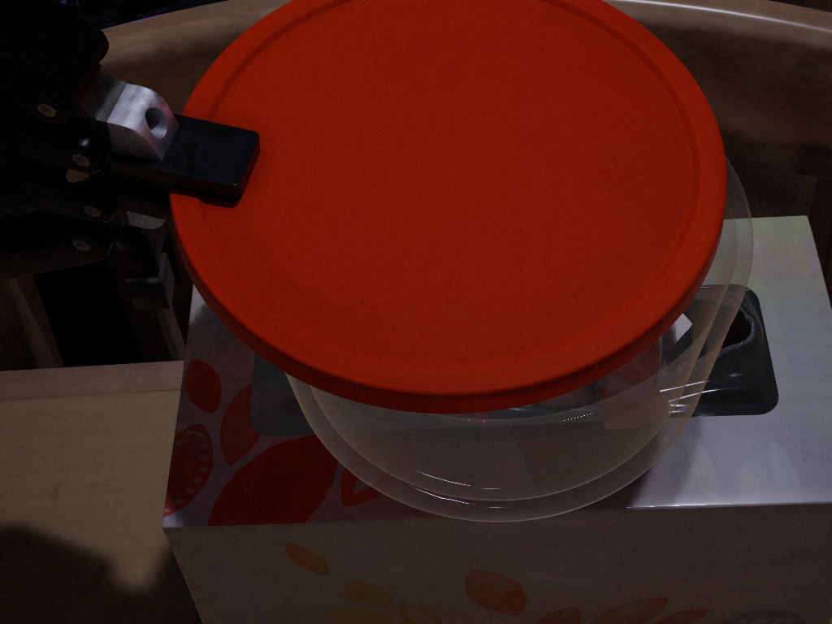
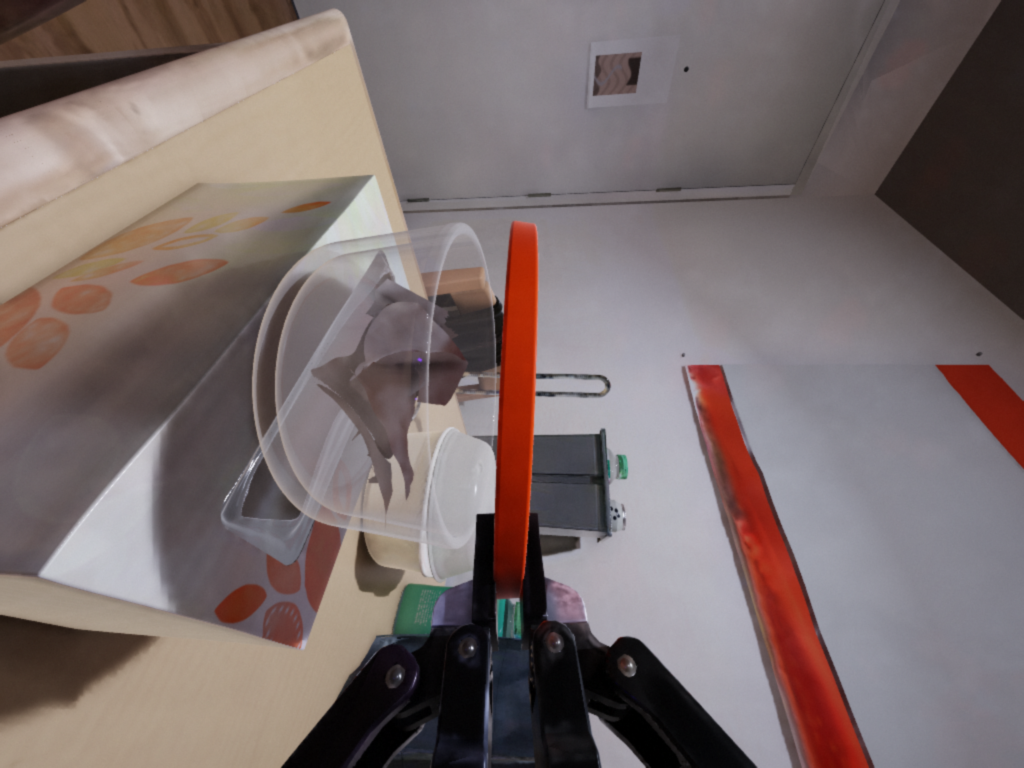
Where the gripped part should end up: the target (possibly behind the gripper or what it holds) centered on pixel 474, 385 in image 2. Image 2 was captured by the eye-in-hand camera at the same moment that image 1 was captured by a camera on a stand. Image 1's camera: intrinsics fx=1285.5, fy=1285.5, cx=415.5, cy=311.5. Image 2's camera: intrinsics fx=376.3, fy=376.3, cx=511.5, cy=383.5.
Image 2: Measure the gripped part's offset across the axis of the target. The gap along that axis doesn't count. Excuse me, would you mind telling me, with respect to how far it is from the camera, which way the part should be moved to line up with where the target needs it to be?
Farther from the camera
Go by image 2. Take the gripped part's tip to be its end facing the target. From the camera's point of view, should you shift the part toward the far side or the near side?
The far side
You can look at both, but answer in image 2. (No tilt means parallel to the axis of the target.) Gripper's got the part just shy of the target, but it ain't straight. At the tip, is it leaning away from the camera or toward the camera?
Toward
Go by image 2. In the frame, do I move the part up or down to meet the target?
up
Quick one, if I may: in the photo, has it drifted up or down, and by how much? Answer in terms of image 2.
Down, 8.9 mm
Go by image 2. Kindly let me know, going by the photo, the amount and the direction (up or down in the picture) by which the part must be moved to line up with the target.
Up, 8.9 mm
